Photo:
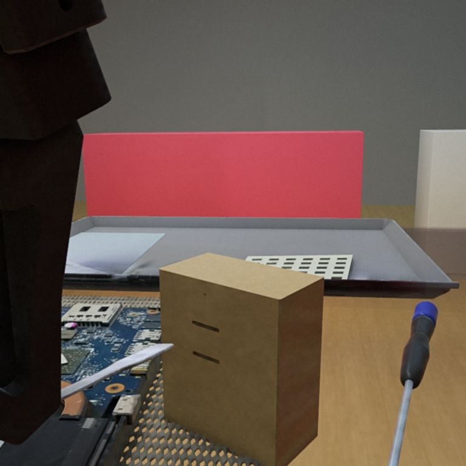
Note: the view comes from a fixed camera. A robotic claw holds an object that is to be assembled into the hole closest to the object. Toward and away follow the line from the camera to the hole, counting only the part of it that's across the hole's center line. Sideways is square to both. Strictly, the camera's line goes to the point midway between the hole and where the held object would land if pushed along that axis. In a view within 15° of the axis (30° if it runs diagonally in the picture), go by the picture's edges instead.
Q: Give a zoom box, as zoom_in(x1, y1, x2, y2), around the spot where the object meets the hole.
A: zoom_in(10, 246, 230, 466)
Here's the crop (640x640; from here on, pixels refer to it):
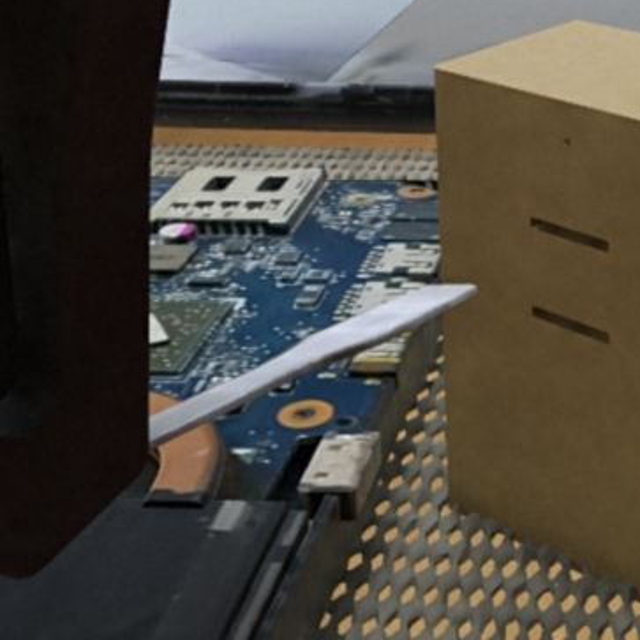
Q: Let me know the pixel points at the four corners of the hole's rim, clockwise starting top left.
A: (530, 216), (609, 241), (609, 253), (530, 227)
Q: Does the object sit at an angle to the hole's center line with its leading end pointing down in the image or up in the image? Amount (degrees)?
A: 0°
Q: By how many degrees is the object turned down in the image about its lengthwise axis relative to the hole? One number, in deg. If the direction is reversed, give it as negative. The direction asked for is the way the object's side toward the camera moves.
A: -18
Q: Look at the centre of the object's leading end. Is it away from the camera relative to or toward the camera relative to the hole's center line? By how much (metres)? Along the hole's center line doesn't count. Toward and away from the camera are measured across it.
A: Away, 0.001 m
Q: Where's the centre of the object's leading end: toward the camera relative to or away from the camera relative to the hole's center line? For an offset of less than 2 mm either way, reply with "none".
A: none
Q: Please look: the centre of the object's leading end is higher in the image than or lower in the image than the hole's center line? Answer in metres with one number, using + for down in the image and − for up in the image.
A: 0.000
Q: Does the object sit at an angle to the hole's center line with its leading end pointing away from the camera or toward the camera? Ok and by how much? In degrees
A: 0°
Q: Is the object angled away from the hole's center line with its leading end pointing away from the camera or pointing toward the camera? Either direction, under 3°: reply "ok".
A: ok
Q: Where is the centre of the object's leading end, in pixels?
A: (457, 286)
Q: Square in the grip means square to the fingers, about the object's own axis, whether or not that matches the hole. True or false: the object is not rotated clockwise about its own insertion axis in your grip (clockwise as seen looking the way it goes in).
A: True
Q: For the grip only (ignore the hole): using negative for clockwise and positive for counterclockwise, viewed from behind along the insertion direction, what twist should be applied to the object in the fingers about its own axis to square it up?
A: -18°
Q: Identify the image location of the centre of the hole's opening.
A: (568, 234)
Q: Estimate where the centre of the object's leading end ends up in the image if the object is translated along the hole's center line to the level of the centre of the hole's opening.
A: (565, 233)
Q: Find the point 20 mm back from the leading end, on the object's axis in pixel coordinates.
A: (327, 348)
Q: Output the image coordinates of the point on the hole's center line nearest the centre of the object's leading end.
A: (460, 286)
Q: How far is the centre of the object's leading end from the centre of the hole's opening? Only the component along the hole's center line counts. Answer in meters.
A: 0.020 m
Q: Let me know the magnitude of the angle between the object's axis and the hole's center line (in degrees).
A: 0°
